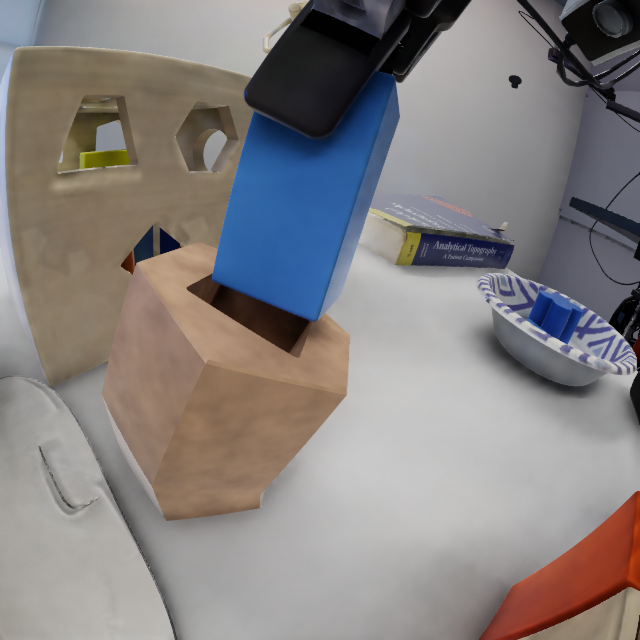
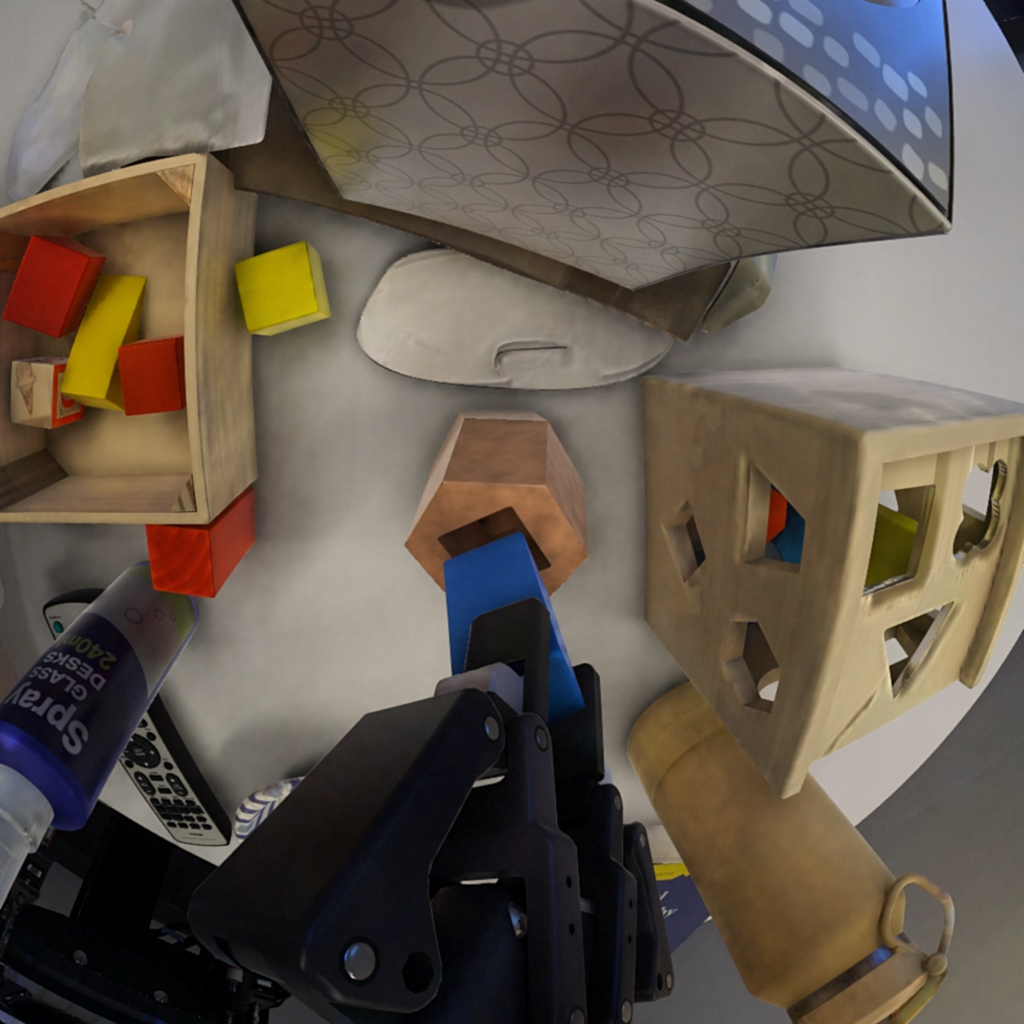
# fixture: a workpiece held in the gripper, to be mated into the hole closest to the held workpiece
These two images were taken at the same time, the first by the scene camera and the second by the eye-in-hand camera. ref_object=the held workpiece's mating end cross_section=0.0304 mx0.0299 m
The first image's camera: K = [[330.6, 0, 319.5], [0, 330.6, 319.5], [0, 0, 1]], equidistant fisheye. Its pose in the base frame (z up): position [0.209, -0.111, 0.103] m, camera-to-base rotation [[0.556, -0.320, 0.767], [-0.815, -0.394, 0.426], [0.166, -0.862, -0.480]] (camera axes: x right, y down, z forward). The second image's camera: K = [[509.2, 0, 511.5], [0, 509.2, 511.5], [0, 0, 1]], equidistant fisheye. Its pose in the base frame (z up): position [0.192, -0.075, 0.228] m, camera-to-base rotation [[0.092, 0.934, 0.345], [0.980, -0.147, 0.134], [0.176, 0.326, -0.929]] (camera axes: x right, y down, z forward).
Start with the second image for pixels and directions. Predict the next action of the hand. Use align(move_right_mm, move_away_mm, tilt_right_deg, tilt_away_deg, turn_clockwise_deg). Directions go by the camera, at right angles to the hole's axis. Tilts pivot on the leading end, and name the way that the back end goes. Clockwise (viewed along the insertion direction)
align(-1.8, -7.4, -11, 9, -10)
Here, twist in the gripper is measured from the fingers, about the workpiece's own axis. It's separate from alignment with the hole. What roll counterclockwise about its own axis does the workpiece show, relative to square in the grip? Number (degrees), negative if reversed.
-10
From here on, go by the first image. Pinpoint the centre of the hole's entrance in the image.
[258, 303]
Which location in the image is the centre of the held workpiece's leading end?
[281, 289]
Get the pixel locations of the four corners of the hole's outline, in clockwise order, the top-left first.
[184, 288], [231, 262], [315, 315], [298, 360]
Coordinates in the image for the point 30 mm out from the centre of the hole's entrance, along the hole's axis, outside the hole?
[316, 206]
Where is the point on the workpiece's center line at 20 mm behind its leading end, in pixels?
[301, 221]
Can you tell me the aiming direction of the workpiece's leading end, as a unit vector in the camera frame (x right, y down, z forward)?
[-0.30, 0.88, 0.36]
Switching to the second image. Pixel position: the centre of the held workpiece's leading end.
[496, 576]
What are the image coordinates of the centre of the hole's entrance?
[494, 552]
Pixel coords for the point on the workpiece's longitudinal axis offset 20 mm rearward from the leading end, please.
[503, 611]
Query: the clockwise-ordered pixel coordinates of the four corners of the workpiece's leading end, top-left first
[441, 560], [521, 529], [547, 590], [474, 617]
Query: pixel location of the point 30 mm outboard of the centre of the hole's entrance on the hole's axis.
[485, 614]
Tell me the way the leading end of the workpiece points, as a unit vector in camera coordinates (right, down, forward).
[-0.14, -0.49, 0.86]
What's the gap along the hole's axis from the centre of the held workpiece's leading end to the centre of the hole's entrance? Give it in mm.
4.4 mm
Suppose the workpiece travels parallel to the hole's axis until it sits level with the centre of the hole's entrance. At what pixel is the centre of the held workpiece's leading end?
[497, 567]
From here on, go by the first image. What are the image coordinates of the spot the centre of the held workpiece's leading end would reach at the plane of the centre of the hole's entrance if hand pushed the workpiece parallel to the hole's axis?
[274, 301]
